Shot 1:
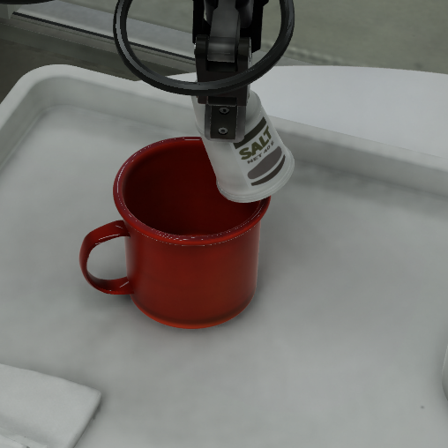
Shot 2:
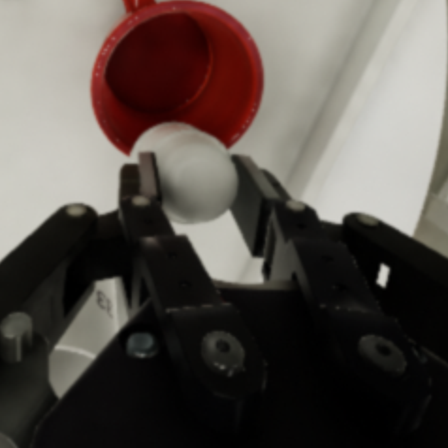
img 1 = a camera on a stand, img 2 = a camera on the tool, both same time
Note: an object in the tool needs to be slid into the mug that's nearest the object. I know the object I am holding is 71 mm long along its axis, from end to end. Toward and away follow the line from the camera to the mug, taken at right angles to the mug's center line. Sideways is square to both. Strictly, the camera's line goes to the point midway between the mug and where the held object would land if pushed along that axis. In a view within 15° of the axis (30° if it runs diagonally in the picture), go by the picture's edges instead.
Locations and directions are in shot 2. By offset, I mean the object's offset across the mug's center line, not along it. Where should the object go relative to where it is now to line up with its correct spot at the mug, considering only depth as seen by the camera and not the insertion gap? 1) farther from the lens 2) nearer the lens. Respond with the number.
2
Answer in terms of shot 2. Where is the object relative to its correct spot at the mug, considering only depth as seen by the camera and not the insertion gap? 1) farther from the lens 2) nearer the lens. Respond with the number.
1
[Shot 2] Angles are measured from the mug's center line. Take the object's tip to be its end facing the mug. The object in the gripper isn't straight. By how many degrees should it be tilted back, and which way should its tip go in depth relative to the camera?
19.1°, tip toward the camera
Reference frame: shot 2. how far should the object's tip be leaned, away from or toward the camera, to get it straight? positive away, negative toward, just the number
-19.1°
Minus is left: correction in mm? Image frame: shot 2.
21.6 mm
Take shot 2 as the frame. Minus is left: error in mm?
-21.6 mm
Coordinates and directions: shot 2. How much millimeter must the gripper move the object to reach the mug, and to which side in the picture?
21.6 mm to the right
